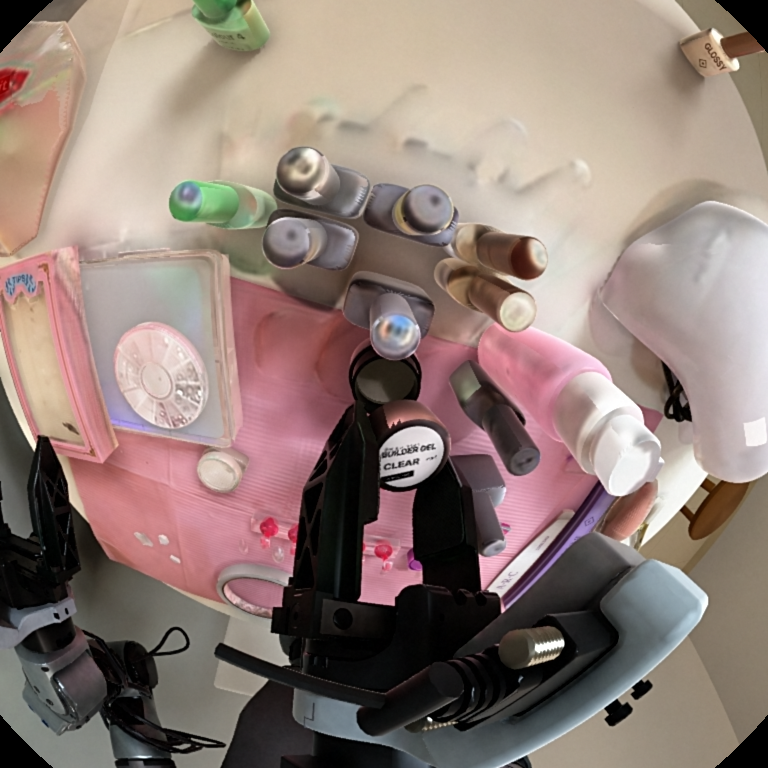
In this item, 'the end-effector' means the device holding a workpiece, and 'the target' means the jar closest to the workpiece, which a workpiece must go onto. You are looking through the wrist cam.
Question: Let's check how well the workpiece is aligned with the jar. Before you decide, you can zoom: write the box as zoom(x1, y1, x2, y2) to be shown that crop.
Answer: zoom(280, 320, 500, 540)
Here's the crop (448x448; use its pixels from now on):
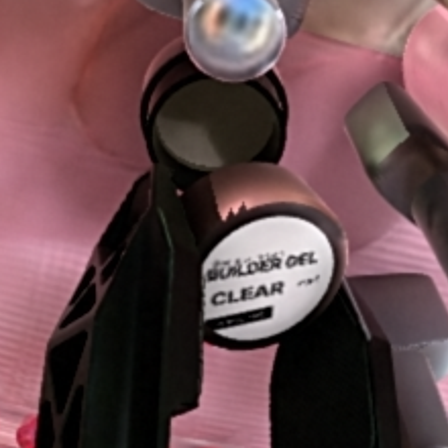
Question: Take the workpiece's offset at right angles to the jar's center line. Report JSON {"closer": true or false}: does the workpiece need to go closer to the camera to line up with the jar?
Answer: {"closer": true}
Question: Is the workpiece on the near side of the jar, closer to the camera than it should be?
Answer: No
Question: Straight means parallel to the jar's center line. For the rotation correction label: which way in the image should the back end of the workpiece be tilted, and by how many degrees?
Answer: Left, 15°
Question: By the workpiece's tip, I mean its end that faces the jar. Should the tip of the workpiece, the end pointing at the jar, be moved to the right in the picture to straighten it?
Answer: Yes
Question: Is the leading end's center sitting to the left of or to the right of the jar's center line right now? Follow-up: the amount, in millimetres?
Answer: Right, 2.4 mm
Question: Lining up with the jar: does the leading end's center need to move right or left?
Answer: Left
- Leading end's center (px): [239, 240]
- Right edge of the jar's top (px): [288, 129]
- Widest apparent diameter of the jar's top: 142 px
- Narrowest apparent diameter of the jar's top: 127 px
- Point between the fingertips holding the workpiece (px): [238, 216]
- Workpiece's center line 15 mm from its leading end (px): [265, 280]
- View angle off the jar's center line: 26 degrees
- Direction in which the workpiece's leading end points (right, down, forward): [-0.30, -0.40, 0.87]
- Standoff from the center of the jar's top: 22.8 mm
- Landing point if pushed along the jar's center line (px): [232, 186]
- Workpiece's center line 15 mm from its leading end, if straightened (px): [245, 283]
